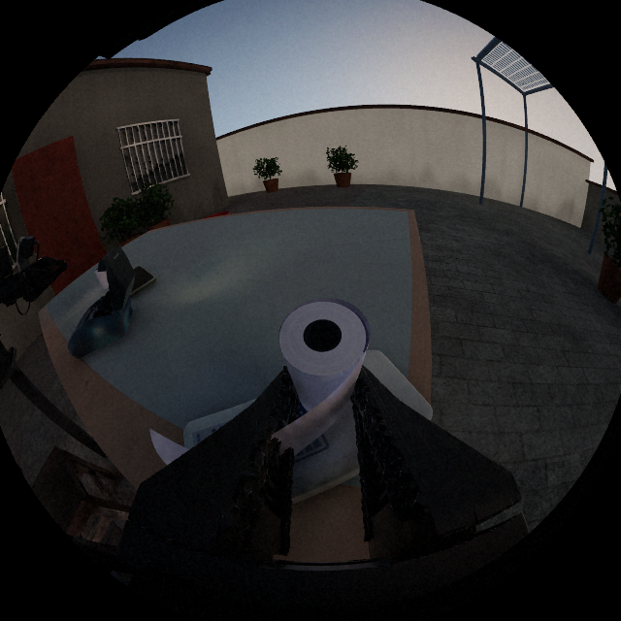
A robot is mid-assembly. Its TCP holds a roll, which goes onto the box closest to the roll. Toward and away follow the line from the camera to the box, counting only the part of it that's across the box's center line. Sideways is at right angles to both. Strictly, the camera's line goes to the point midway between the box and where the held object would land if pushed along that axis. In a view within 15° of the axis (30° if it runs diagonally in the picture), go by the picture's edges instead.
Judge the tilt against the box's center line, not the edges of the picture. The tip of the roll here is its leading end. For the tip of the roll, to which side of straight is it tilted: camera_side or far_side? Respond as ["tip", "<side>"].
["tip", "far_side"]
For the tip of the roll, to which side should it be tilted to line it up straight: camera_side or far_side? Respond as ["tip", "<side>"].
["tip", "camera_side"]
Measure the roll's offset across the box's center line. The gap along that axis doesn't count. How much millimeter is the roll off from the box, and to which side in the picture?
3 mm to the left
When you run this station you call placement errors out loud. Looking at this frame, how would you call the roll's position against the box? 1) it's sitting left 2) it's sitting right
1
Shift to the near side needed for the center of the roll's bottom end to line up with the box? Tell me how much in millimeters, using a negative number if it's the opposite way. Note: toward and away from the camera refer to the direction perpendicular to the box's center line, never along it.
-4
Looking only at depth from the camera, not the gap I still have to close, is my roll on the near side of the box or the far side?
It's on the near side.
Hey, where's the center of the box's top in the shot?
(301, 430)
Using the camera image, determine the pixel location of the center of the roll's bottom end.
(293, 428)
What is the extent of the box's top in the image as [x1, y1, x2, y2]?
[181, 345, 437, 520]
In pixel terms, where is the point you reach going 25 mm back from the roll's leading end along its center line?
(284, 419)
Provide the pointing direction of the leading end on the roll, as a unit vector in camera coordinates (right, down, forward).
[0.06, 0.62, 0.78]
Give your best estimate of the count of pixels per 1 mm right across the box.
1.8
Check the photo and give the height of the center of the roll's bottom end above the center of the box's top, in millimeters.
14 mm
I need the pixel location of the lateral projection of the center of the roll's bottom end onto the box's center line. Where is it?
(297, 420)
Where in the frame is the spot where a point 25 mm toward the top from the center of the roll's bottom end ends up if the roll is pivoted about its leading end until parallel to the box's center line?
(282, 405)
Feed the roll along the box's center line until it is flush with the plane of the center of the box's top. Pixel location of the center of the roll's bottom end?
(297, 438)
